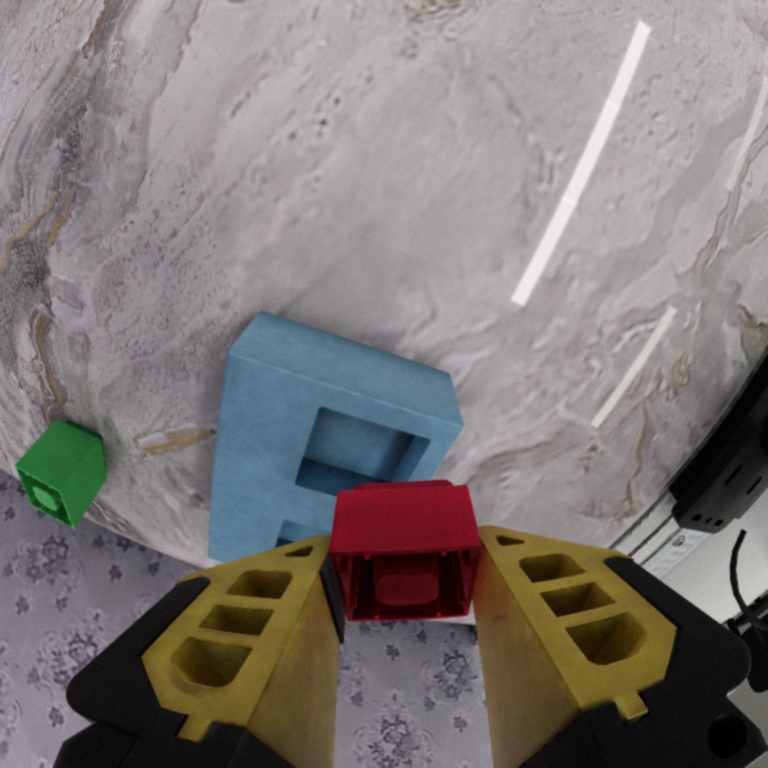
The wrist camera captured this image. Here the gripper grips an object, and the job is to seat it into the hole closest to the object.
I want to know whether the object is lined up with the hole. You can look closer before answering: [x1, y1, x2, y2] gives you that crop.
[190, 280, 590, 680]
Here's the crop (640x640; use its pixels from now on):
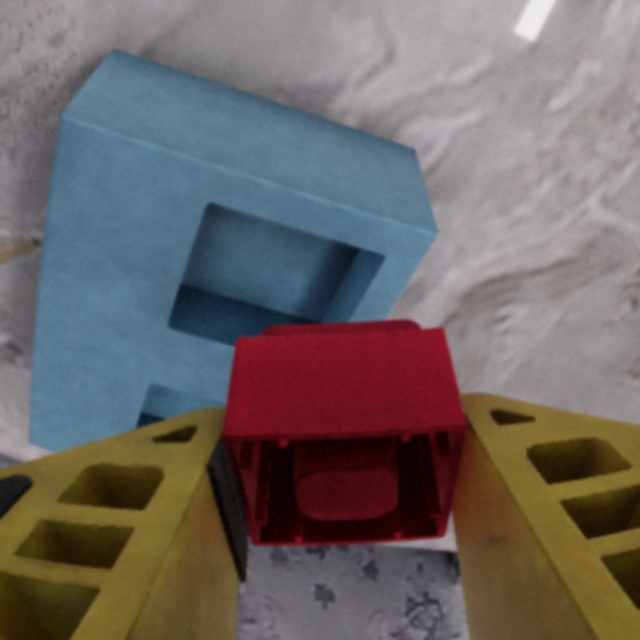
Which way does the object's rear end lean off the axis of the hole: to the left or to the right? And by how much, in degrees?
0°
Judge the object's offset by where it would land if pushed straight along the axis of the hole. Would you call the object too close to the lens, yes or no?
Yes
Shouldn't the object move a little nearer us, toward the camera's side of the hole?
No
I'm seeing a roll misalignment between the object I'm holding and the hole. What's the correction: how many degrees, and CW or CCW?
24° CW
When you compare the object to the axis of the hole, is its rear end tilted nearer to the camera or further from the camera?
Nearer
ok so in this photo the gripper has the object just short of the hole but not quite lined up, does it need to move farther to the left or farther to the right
farther to the left
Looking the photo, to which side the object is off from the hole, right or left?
Right
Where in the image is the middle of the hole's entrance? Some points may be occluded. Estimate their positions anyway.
(269, 295)
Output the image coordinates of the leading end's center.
(342, 377)
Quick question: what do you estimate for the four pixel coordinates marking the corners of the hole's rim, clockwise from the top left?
(207, 201), (387, 255), (320, 368), (166, 327)
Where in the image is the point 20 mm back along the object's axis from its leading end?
(346, 472)
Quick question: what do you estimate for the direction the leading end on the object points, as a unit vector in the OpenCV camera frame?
[0.01, -0.46, 0.89]
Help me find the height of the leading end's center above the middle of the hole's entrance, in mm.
22.3 mm
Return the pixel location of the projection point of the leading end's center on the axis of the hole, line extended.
(262, 381)
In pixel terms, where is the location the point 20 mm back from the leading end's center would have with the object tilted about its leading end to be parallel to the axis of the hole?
(346, 477)
